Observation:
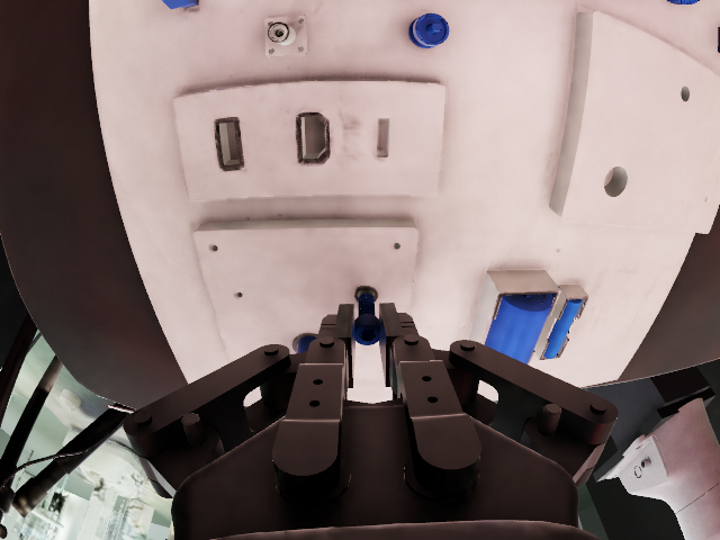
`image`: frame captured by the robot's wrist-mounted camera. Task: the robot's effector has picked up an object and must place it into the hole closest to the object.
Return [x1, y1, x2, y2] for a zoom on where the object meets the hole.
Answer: [310, 250, 430, 370]
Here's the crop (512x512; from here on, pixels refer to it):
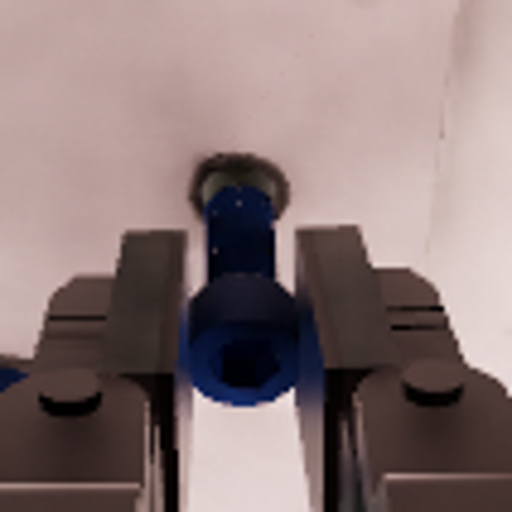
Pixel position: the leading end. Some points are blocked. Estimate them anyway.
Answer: (239, 209)
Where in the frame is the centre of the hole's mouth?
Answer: (237, 194)
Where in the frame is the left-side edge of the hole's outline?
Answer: (200, 196)
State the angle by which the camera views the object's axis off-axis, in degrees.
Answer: 36°
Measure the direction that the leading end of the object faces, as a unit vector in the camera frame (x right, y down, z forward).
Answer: [-0.01, -0.51, 0.86]
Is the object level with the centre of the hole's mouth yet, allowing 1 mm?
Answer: no
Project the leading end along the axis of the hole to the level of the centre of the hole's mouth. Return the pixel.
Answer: (237, 192)
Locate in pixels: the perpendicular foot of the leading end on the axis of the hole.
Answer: (238, 211)
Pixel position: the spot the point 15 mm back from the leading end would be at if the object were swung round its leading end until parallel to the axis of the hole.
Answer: (244, 291)
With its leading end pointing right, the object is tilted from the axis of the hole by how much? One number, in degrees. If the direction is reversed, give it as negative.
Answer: 1
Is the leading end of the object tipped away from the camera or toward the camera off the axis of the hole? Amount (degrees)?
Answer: away, 2°
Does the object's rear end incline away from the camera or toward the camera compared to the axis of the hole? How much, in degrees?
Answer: toward, 2°
